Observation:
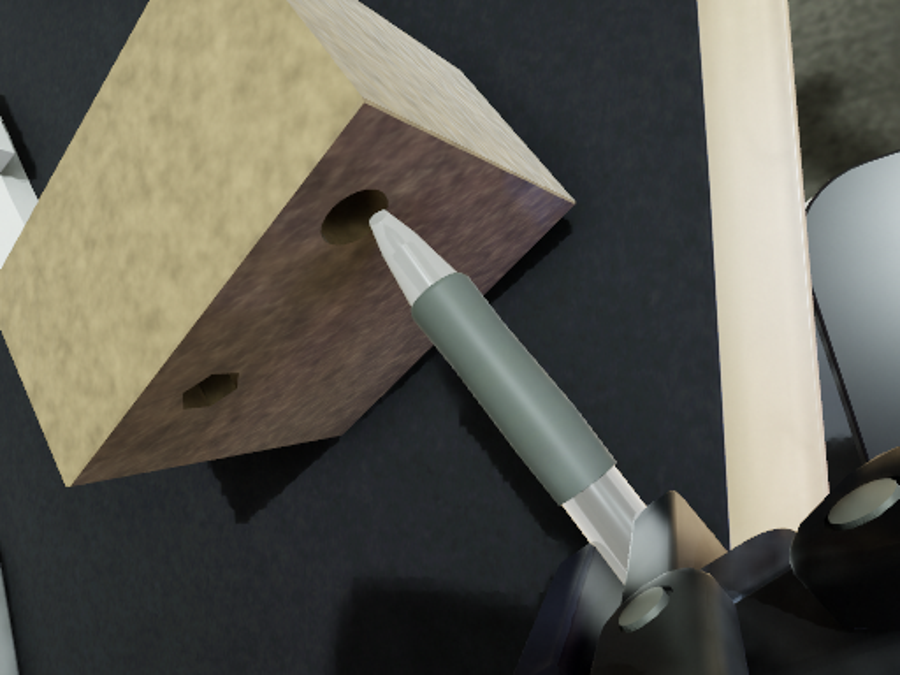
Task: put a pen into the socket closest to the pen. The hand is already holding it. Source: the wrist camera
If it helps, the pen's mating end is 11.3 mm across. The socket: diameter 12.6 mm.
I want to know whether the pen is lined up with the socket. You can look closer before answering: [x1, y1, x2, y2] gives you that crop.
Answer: [230, 190, 470, 430]
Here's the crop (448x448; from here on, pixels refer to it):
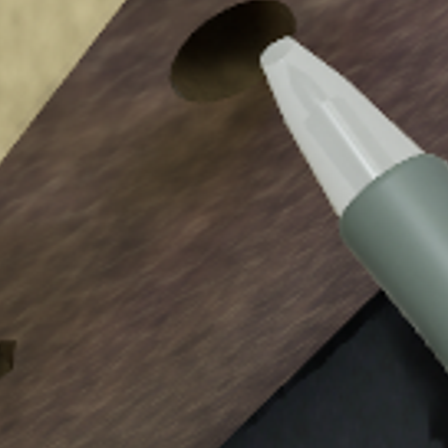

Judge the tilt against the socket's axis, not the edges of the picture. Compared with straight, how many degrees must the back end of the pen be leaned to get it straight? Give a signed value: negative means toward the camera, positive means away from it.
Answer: -6°

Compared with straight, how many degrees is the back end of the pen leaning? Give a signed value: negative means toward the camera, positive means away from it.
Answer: +6°
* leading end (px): (277, 51)
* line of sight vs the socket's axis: 57 degrees
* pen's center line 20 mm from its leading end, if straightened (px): (396, 216)
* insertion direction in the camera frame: [-0.55, -0.77, 0.34]

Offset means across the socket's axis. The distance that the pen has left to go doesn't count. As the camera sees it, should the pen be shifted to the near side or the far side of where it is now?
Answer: the near side

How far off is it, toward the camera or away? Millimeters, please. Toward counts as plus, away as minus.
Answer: -3.2 mm
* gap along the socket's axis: 0.5 mm
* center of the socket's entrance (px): (234, 52)
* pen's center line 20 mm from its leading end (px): (406, 218)
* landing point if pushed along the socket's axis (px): (274, 47)

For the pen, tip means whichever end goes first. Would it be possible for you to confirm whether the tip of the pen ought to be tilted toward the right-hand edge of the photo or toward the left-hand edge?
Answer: It ought to be tilted toward the right-hand edge.
